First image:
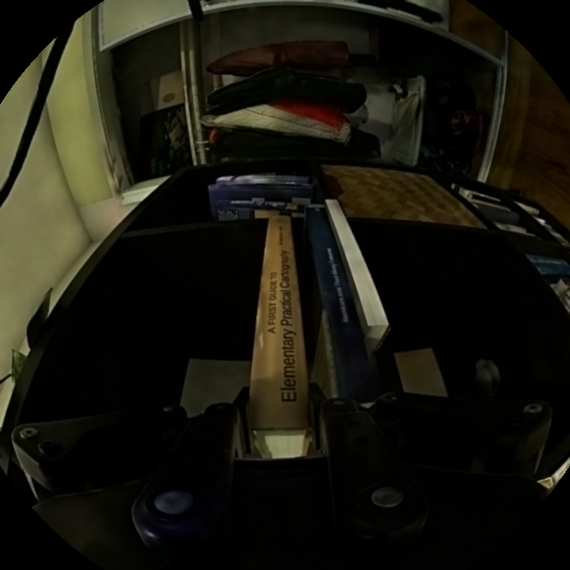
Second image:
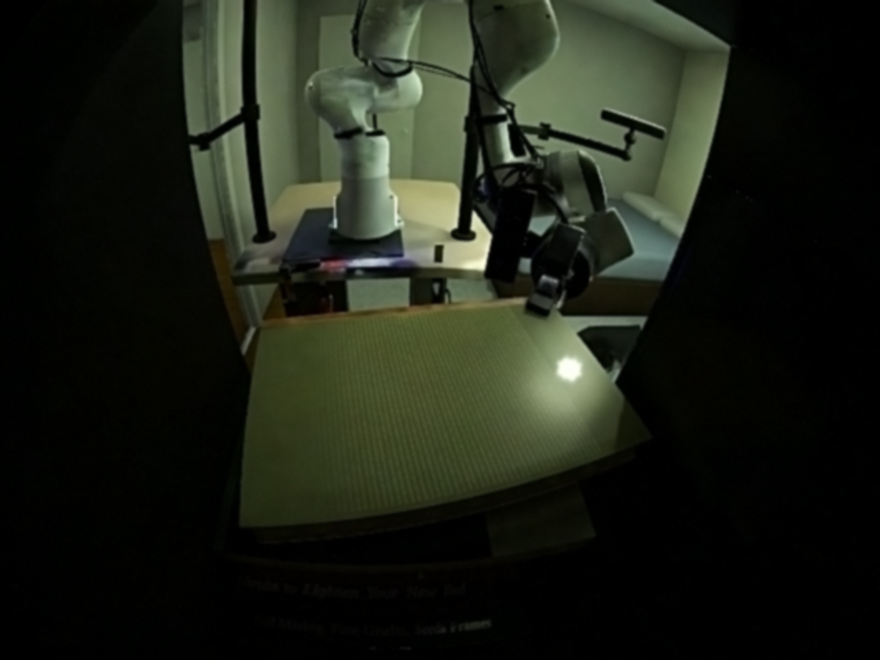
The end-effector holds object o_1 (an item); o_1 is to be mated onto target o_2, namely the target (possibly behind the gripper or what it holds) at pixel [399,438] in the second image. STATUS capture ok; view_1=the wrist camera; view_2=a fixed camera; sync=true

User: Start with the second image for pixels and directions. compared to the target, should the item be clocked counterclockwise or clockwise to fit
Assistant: clockwise

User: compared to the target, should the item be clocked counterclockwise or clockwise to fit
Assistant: clockwise

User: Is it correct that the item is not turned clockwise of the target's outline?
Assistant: Yes

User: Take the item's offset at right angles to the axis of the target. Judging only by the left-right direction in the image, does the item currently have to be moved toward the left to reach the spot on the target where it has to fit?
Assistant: Yes

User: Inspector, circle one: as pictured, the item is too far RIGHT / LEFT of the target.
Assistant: Right

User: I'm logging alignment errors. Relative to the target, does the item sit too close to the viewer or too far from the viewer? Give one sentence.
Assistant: It sits too far from the viewer.

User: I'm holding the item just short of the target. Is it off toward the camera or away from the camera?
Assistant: It's off away from the camera.
